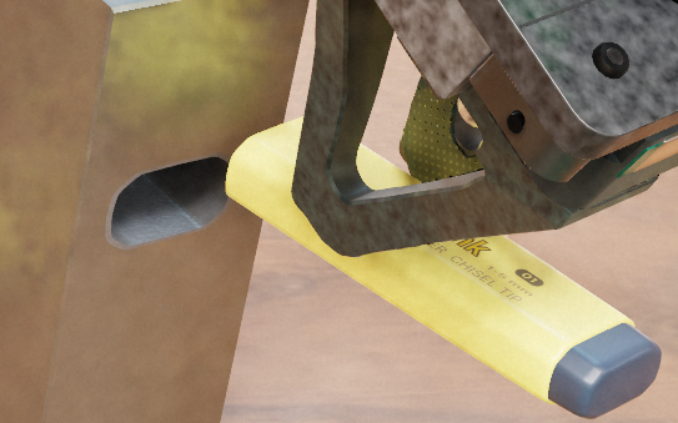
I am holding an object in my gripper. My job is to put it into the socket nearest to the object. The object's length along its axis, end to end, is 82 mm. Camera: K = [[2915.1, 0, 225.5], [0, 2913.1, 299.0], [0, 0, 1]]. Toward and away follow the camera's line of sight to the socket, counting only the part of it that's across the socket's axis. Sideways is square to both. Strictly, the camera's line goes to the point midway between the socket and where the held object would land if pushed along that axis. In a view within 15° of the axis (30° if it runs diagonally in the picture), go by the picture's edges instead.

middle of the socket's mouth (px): (172, 201)
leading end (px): (274, 156)
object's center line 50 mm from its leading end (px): (479, 289)
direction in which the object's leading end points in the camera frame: [-0.68, -0.48, 0.56]
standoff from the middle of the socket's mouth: 11.5 mm
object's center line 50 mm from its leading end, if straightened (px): (449, 309)
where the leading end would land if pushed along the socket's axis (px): (237, 123)
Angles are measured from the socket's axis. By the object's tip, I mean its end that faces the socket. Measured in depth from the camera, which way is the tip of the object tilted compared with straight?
Toward the camera
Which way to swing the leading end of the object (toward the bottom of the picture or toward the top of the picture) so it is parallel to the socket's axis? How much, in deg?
up, 7 degrees
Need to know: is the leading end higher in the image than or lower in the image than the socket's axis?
higher
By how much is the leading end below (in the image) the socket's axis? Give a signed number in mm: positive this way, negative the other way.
-18.2
